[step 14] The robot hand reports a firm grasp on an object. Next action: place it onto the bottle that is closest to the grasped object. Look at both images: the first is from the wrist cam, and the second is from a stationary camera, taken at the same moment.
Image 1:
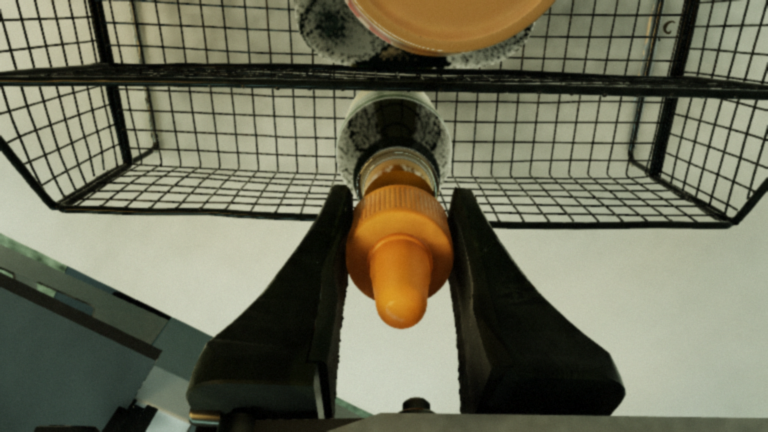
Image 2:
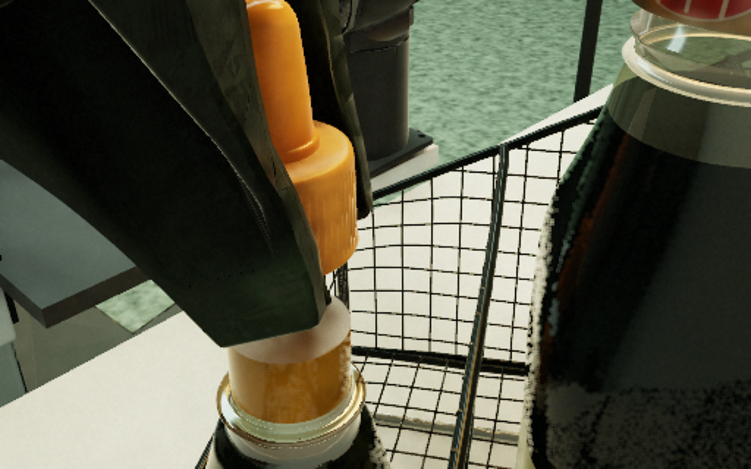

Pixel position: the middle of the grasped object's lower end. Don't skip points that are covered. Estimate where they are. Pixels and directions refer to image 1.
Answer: (398, 232)
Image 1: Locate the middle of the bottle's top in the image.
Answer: (398, 206)
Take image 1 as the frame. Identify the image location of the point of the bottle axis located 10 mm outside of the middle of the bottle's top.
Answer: (399, 217)
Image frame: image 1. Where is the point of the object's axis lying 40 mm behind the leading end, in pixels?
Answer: (402, 302)
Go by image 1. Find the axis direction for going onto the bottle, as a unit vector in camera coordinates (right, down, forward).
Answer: [-0.01, -0.38, 0.93]
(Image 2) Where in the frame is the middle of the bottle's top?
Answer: (287, 322)
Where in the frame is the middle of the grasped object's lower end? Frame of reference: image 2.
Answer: (275, 241)
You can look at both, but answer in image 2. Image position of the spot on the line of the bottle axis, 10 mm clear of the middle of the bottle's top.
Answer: (285, 281)
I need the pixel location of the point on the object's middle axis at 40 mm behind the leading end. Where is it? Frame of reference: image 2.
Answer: (261, 35)
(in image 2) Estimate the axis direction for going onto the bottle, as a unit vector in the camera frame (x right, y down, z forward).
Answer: [0.00, 0.85, 0.53]
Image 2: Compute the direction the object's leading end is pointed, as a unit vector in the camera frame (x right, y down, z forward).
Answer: [0.00, 0.85, 0.52]
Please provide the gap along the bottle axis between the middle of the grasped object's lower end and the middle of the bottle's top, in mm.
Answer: 18.7 mm
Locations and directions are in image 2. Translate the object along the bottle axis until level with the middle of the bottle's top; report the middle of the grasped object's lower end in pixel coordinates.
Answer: (281, 319)
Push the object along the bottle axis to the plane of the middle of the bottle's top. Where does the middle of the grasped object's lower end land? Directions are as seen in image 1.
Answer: (396, 210)
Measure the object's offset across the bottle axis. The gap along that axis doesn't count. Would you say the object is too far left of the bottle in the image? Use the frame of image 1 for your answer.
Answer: Yes
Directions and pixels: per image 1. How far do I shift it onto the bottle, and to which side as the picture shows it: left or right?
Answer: 0.9 mm to the right
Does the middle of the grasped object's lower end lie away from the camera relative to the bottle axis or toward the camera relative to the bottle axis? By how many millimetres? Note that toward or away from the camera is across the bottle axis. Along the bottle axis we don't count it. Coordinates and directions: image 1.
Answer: Away, 1.5 mm
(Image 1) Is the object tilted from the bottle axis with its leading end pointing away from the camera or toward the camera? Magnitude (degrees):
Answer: 0°
